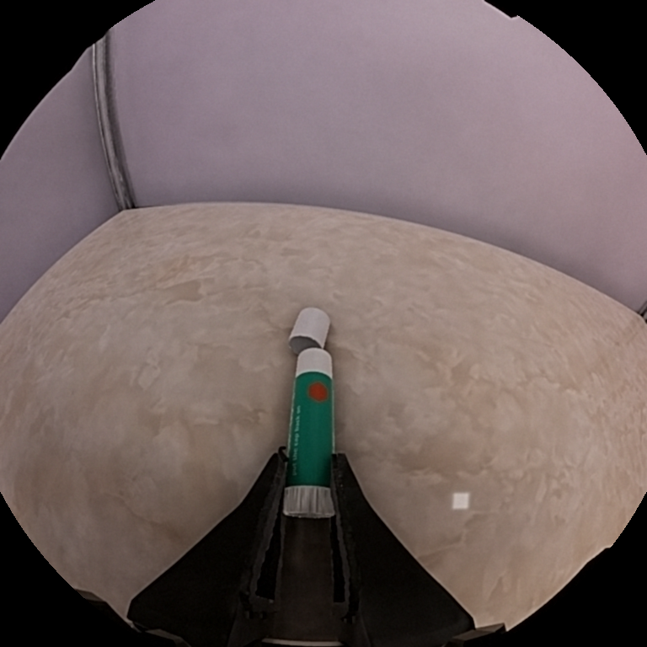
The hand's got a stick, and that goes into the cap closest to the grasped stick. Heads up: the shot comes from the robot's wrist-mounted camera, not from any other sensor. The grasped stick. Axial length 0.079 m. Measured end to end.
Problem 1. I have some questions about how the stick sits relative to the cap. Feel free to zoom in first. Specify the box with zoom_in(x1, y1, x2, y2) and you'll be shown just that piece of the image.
zoom_in(210, 270, 420, 480)
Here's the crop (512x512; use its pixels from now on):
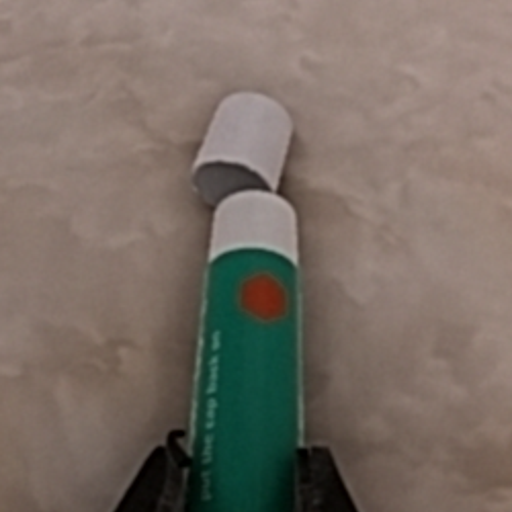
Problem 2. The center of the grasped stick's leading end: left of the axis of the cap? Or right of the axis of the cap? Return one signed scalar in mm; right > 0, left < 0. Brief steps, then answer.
Leading end at (255, 218), cap at (231, 187)
Gap along the axis ≈ 5.4 mm
Pushed straight in, it lands at (260, 198)
Its miss has a component of 31.4 px right
Scale that way ≈ 4.45 px/mm
Offset = 31.4 / 4.45 = 7.1 mm
So: 7.1
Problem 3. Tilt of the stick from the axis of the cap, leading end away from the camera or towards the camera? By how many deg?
Away, 9 degrees
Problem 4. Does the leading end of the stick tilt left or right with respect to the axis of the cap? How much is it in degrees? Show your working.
Leading end at (255, 218)
50 mm back along its center line: (246, 432)
If it were straight, that would be at (190, 434)
The difference has a component of 50.6 px right
At about 5.7 px/mm, that's 50.6 / 5.7 = 8.9 mm
Its tail end leans asin(8.9 / 50) = 10° that way, so its leading end points left
So: Left, 10 degrees
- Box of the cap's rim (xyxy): [193, 160, 271, 212]
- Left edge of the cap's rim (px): (192, 175)
